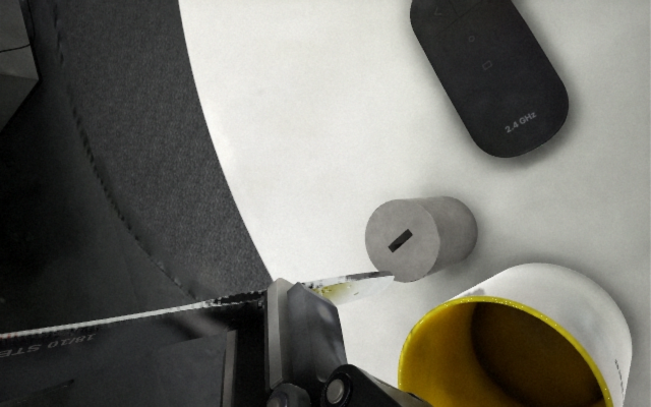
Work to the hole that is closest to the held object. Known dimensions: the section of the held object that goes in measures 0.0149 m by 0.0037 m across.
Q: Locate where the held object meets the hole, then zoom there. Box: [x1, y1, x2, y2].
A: [310, 170, 470, 330]
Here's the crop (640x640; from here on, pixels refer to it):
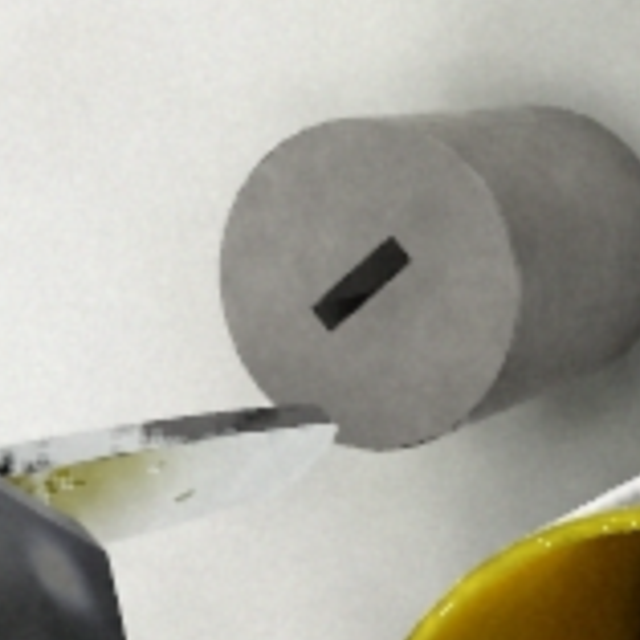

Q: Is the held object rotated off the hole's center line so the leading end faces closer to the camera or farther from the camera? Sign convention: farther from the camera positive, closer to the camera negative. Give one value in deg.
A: 6

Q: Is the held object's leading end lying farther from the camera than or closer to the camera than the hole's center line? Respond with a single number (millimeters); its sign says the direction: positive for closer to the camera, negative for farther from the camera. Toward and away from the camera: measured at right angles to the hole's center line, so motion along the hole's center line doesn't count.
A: -6.1

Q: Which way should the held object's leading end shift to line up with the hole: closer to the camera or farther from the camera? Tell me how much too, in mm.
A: closer, 6.1 mm

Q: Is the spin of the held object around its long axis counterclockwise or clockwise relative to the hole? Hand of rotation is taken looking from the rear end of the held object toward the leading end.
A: counterclockwise

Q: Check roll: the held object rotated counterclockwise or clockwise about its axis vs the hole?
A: counterclockwise

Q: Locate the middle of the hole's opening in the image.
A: (360, 284)

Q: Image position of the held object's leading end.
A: (310, 446)

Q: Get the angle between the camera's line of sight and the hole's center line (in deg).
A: 28°

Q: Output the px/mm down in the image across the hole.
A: 7.8

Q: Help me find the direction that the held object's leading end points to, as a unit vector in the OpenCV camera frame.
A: [0.52, 0.06, 0.85]

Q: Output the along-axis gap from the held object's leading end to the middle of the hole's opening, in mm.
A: 14.2 mm

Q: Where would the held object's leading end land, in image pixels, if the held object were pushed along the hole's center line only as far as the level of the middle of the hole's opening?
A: (362, 426)

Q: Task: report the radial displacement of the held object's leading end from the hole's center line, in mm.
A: 18.5 mm

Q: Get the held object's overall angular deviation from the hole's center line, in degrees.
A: 7°
